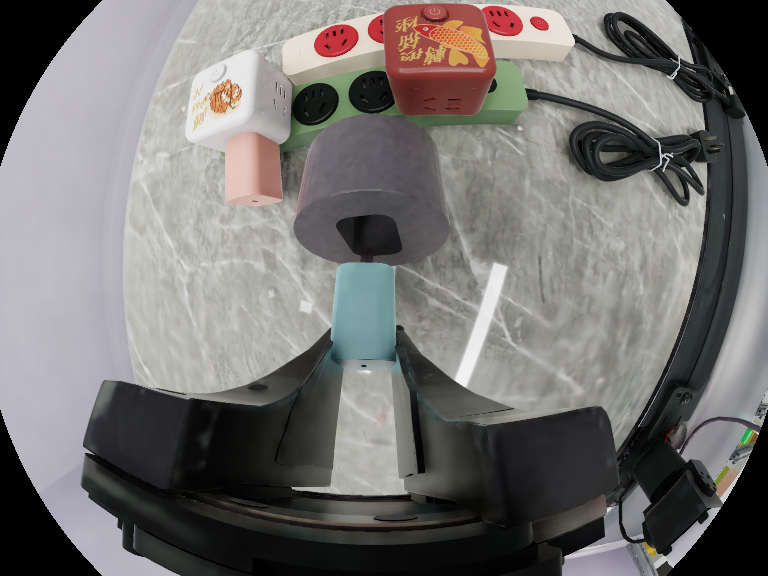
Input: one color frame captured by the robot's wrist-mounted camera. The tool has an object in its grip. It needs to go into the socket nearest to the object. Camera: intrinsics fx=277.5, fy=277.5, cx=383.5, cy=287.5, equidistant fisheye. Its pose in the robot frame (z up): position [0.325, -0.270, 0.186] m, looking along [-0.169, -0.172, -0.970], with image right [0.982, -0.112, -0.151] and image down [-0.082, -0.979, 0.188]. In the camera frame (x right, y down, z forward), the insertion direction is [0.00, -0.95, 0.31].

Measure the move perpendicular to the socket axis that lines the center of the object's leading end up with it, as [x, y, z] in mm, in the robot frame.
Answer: [3.3, 2.3, 4.5]
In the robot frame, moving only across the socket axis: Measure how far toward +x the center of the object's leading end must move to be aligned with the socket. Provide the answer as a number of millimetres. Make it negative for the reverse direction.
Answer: 3
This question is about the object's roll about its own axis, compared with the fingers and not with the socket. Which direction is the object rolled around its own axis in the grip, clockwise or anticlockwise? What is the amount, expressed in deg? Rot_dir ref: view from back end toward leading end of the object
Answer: 0°
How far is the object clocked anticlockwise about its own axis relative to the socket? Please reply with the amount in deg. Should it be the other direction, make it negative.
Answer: -13
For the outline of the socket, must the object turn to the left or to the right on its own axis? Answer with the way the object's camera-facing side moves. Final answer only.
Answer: Left
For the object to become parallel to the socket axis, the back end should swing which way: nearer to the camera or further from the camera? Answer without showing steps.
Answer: Further
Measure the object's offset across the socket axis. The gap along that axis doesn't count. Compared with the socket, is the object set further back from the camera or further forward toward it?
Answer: Further back
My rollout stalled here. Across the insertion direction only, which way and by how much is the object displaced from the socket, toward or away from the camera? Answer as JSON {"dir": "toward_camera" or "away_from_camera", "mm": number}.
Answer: {"dir": "away_from_camera", "mm": 6}
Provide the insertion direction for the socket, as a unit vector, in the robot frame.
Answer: [0.03, 0.88, -0.48]
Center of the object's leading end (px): (367, 253)
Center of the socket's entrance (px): (371, 238)
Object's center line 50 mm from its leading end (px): (364, 348)
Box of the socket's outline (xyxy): [336, 214, 402, 256]
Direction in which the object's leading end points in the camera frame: [0.01, -0.92, 0.39]
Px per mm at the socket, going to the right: 1.9
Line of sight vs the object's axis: 60°
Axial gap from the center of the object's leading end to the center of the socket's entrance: 6 mm
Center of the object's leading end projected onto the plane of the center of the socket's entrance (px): (367, 243)
